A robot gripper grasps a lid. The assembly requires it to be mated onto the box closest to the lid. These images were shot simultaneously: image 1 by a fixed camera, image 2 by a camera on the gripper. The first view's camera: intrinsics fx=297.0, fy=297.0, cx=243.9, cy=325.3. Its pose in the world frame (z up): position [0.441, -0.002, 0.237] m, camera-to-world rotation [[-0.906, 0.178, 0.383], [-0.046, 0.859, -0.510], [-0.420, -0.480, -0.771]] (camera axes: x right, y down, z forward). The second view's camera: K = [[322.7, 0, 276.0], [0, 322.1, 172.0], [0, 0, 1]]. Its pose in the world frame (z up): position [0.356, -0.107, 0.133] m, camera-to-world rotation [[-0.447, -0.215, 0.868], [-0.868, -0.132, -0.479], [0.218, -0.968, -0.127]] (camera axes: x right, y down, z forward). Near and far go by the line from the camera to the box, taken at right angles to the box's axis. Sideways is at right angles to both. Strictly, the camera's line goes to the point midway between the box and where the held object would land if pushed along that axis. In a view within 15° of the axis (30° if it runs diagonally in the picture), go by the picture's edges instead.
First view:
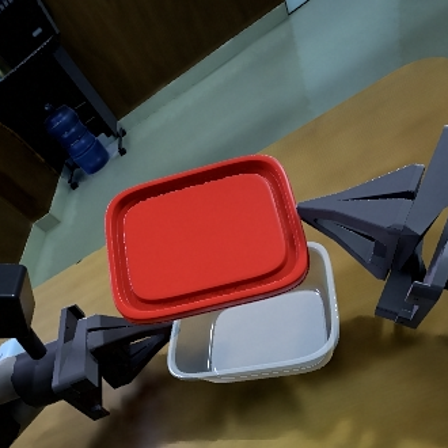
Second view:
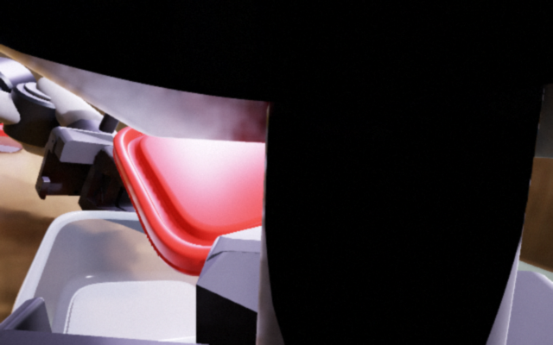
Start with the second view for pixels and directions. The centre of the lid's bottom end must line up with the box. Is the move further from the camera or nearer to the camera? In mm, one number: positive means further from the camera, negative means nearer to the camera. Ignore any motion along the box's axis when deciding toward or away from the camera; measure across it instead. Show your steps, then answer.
The second view: leading end at (228, 168), box at (161, 255)
The first view: leading end at (201, 239), box at (244, 307)
Let g be the gap along the axis, d the offset away from the second view's camera, and s the offset to the right in the second view
s ≈ 28.8 mm
In the second view it looks 57.1 mm out along the axis: 0.91 g + 0.41 d - 0.03 s = 57.1
In the first view it looks 7.2 mm across the axis (right is positive): -0.64 d + 0.76 s = 7.2
Solving: g = 53.4 mm, d = 23.0 mm
So: -23.0
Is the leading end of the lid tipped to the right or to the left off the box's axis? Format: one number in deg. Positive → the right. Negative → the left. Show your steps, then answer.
Leading end at (228, 168)
10 mm back along its center line: (228, 154)
If it were straight, that would be at (231, 152)
The difference has a component of 3.4 px to the left
At about 1.61 px/mm, that's 3.4 / 1.61 = 2.1 mm
Its tail end leans asin(2.1 / 10) = 12° that way, so its leading end points to the right
So: 12
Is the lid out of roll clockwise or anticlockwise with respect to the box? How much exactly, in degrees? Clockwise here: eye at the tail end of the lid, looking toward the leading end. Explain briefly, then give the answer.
Across its leading end, its midline runs from (127, 193) to (303, 149)
Matched to the box, that would run from (125, 184) to (311, 155)
So it's rolled about 9° anticlockwise
So: anticlockwise, 9 degrees
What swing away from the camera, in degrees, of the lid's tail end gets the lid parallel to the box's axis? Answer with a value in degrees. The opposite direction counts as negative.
22
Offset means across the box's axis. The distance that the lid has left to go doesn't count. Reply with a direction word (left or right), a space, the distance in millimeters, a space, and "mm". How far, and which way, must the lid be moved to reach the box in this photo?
left 28.8 mm
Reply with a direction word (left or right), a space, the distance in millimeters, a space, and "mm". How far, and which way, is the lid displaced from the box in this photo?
right 28.8 mm
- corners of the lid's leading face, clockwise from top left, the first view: (103, 200), (281, 152), (319, 286), (116, 334)
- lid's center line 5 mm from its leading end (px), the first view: (200, 236)
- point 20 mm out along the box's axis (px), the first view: (233, 294)
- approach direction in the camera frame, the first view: [0.42, 0.48, 0.77]
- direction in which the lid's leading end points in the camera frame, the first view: [0.13, 0.22, 0.97]
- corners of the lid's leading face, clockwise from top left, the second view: (103, 137), (251, 113), (387, 206), (173, 298)
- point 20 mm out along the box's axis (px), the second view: (167, 222)
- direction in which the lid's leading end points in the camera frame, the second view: [-0.06, 0.85, 0.52]
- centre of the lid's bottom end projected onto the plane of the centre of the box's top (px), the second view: (212, 246)
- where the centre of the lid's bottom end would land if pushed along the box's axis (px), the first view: (232, 280)
